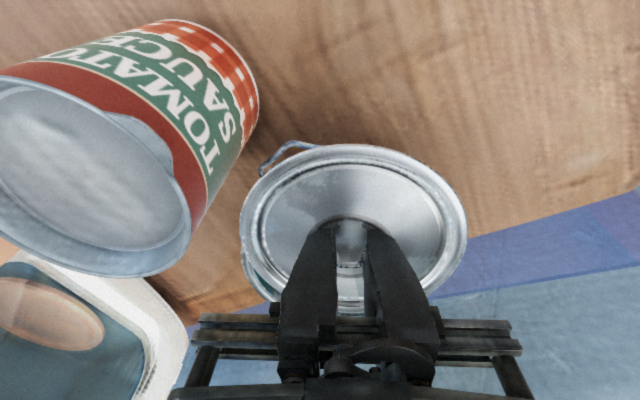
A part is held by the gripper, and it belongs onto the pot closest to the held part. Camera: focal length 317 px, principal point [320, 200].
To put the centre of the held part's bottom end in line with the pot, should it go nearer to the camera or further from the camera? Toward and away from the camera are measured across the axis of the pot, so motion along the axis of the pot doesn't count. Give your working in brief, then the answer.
Leading end at [349, 242], pot at [339, 271]
Gap along the axis ≈ 2.0 mm
Pushed straight on, it lands at [349, 239]
Its miss has a component of 32.3 px nearer to the camera
Scale that way ≈ 1.44 px/mm
Offset = 32.3 / 1.44 = 22.4 mm
=> further

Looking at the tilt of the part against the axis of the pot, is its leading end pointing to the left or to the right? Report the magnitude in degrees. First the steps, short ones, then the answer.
Leading end at [349, 242]
10 mm back along its center line: [349, 258]
If it were straight, that would be at [349, 258]
The difference has a component of 0.3 px to the left
At about 2.32 px/mm, that's 0.3 / 2.32 = 0.1 mm
Its tail end leans asin(0.1 / 10) = 1° that way, so its leading end points to the right
=> 1 degree right

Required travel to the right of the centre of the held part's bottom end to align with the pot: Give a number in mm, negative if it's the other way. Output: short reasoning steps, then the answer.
Leading end at [349, 242], pot at [339, 271]
Gap along the axis ≈ 2.0 mm
Pushed straight on, it lands at [349, 239]
Its miss has a component of 9.5 px to the right
Scale that way ≈ 2.07 px/mm
Offset = 9.5 / 2.07 = 4.6 mm
=> -4.6

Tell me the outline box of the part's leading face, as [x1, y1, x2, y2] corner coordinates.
[241, 143, 465, 308]

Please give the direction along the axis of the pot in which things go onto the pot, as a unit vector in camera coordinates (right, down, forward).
[0.08, -0.60, 0.80]
